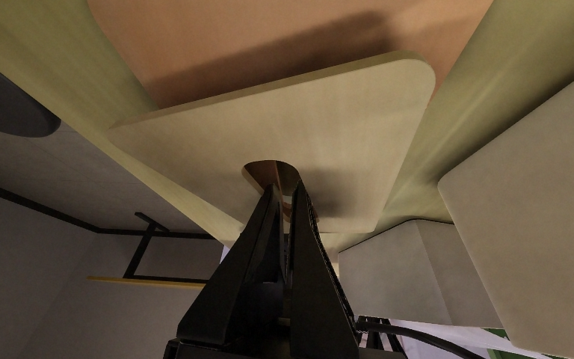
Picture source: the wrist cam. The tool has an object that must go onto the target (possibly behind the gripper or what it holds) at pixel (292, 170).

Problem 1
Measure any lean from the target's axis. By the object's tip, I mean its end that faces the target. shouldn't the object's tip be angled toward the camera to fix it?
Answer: no

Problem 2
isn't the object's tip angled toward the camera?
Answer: yes

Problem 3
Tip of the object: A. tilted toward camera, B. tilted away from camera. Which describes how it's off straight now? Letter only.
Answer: A

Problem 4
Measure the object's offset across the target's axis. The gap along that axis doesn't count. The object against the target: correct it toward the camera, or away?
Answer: toward the camera

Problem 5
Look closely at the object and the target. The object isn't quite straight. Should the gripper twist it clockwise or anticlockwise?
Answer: clockwise

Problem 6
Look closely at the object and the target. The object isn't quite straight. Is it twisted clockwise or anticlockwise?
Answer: anticlockwise

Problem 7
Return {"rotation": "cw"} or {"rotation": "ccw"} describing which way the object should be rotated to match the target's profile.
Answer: {"rotation": "cw"}
